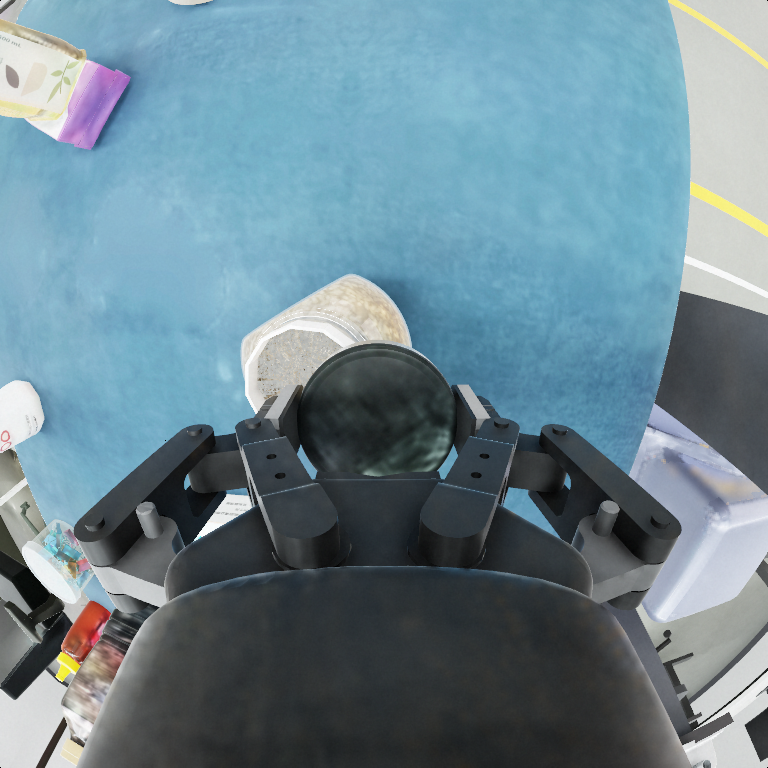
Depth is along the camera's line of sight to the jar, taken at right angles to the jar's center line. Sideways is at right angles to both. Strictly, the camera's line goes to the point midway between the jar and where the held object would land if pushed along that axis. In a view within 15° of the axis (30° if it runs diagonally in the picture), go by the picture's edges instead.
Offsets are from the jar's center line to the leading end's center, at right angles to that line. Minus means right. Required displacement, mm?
34 mm
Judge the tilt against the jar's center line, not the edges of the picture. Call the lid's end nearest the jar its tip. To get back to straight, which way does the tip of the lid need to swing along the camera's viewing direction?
Toward the camera
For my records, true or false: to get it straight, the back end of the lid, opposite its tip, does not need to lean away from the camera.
False
